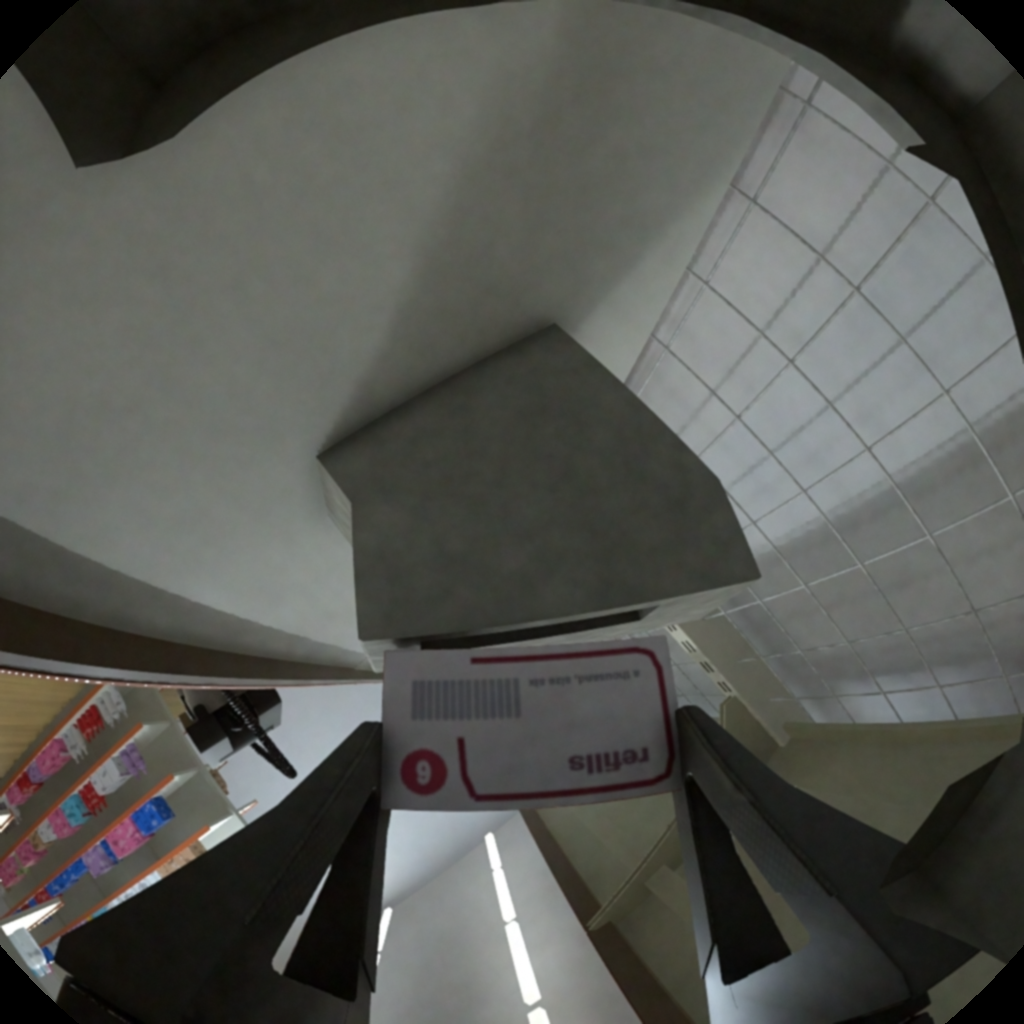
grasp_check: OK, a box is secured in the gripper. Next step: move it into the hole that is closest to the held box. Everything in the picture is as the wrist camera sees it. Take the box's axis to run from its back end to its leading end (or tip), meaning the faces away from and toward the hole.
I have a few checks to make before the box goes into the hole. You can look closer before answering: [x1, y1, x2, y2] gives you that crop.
[250, 484, 790, 1024]
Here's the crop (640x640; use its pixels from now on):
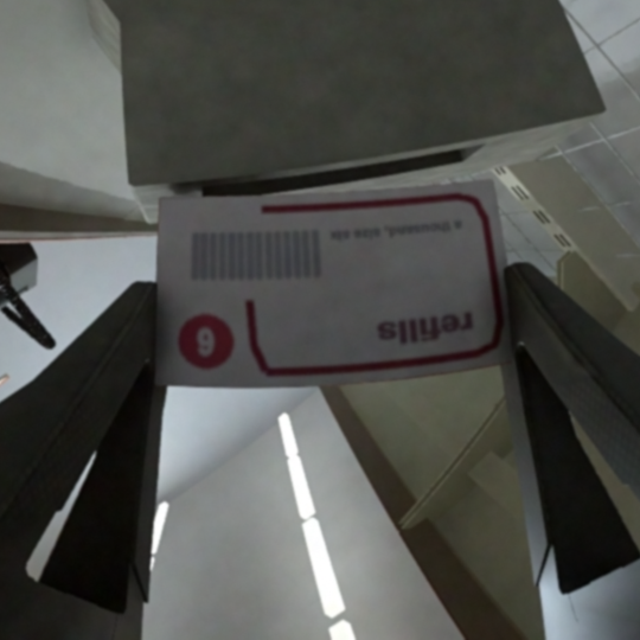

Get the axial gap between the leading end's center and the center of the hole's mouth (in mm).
7

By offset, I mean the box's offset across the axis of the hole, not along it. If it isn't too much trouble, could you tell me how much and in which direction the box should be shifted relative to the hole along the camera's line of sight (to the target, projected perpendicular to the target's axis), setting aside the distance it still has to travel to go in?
13 mm away from the camera

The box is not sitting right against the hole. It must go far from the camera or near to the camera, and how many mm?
Far from the camera, by 13 mm.

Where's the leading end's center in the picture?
(327, 201)

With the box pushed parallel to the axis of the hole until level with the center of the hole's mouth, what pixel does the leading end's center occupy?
(320, 167)

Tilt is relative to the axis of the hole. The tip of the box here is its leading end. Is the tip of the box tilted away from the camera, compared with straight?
Yes

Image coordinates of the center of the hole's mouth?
(348, 175)

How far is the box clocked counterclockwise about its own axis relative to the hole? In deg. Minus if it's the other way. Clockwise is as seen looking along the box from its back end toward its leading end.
10

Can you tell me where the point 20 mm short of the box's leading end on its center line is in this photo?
(334, 299)

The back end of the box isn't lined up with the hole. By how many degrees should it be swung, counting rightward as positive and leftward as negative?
+8°

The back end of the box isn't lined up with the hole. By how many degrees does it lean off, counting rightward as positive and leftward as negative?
-8°
